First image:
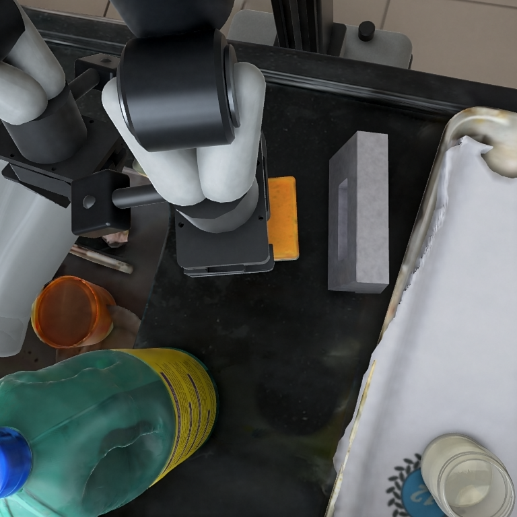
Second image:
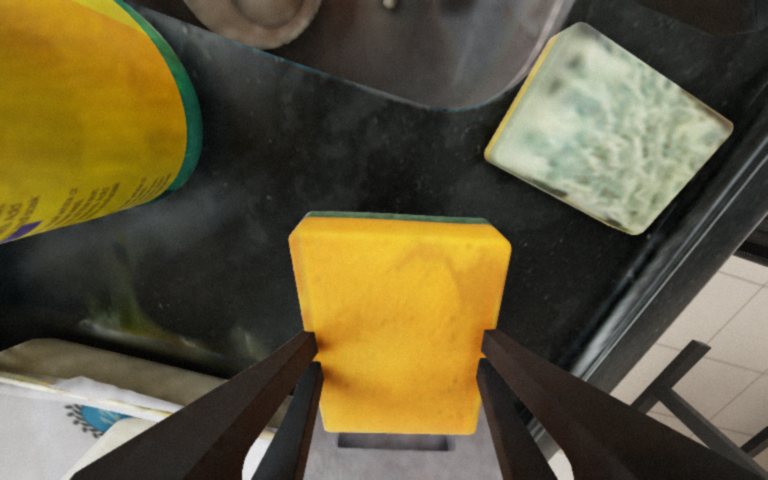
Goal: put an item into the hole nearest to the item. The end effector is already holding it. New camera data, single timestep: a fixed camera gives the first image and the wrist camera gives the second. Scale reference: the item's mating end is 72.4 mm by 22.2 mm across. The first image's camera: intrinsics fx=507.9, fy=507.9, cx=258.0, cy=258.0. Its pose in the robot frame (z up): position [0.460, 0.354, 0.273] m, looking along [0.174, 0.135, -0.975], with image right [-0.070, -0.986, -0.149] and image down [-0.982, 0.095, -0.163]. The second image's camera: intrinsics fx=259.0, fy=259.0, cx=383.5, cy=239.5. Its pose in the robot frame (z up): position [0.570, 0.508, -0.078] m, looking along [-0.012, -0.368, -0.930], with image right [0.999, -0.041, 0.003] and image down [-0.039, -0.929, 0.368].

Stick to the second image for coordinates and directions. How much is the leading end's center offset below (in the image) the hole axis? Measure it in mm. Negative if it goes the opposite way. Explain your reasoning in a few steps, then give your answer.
Leading end at (398, 412), hole at (395, 426)
Gap along the axis ≈ 44.3 mm
Pushed straight in, it lands at (391, 433)
Its miss has a component of 7.9 px toward the bottom of the picture
Scale that way ≈ 1.93 px/mm
Offset = 7.9 / 1.93 = 4.1 mm
Final answer: 4.1

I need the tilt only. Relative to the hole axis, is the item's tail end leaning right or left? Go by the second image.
Left

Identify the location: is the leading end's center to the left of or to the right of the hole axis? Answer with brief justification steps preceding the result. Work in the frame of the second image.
Leading end at (398, 412), hole at (395, 426)
Gap along the axis ≈ 44.3 mm
Pushed straight in, it lands at (391, 433)
Its miss has a component of 4.3 px left
Scale that way ≈ 1.58 px/mm
Offset = 4.3 / 1.58 = 2.7 mm
Final answer: Left

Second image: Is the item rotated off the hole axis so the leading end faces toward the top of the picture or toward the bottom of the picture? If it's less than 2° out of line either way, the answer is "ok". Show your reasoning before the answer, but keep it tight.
Leading end at (398, 412)
50 mm back along its center line: (399, 339)
If it were straight, that would be at (411, 371)
The difference has a component of 34.0 px toward the top of the picture
At about 2.46 px/mm, that's 34.0 / 2.46 = 13.8 mm
Its tail end leans asin(13.8 / 50) = 16° that way, so its leading end points toward the bottom of the picture
Final answer: Down

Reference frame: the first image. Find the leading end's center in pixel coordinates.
(297, 217)

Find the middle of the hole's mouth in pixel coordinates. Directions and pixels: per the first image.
(342, 220)

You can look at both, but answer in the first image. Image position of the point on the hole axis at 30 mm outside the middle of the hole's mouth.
(311, 217)

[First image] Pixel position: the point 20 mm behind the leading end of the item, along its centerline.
(275, 219)

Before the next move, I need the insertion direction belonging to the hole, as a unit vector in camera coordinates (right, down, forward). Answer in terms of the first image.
[0.98, 0.06, 0.19]

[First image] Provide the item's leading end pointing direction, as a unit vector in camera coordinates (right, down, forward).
[1.00, -0.05, -0.07]

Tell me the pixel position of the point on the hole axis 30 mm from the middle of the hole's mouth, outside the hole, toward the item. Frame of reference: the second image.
(400, 411)

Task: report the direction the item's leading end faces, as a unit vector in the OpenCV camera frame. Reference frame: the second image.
[0.01, 0.90, 0.43]

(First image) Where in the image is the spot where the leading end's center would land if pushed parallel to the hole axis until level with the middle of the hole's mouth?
(344, 221)
